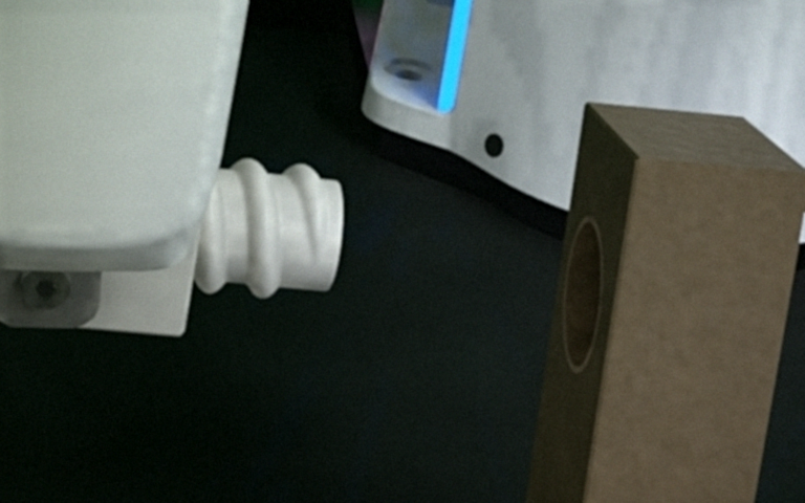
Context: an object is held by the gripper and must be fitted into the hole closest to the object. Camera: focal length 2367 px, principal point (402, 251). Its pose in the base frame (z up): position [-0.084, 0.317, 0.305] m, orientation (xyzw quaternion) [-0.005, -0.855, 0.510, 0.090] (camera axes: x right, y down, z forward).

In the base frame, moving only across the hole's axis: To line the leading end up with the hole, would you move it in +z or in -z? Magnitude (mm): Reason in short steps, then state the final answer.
Move down in the image ≈ 6.7 mm, along [0.00, 0.47, -0.88]
Move away from the camera ≈ 4.5 mm, along [0.00, -0.88, -0.47]
z: 6.7 × -0.88 + 4.5 × -0.47 = -8.0 mm
=> 8.0 mm -z
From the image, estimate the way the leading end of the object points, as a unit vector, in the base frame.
[-1.00, -0.04, -0.04]
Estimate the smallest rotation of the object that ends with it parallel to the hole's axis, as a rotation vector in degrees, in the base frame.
[0, 2, -2]
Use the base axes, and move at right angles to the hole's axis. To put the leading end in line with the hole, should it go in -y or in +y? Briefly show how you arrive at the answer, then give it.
Move down in the image ≈ 6.7 mm, along [0.00, 0.47, -0.88]
Move away from the camera ≈ 4.5 mm, along [0.00, -0.88, -0.47]
y: 6.7 × 0.47 + 4.5 × -0.88 = -0.8 mm
=> -y
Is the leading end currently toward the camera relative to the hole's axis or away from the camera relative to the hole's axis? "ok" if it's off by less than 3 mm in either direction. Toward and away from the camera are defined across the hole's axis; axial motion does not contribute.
toward
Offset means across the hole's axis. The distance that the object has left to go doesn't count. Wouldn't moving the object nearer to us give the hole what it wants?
No
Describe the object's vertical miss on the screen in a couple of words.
Too far up
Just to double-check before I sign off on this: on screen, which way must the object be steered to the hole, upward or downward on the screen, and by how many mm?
Downward, 6.7 mm
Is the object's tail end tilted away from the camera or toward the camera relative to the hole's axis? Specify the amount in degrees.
3 deg toward
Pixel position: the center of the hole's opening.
(582, 294)
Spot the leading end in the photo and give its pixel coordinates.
(331, 236)
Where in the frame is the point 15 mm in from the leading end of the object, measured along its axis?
(248, 227)
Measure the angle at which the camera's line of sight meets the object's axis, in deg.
80
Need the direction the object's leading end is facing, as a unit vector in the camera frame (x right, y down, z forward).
[0.97, 0.09, 0.21]
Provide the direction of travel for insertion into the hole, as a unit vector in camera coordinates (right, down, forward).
[0.98, 0.08, 0.16]
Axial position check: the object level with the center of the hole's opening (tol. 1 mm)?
no
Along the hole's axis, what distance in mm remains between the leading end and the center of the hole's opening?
47.7 mm
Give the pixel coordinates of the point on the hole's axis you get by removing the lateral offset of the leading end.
(325, 273)
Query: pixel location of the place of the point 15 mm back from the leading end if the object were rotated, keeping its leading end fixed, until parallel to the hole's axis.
(248, 228)
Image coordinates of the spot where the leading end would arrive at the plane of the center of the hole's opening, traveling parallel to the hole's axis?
(591, 258)
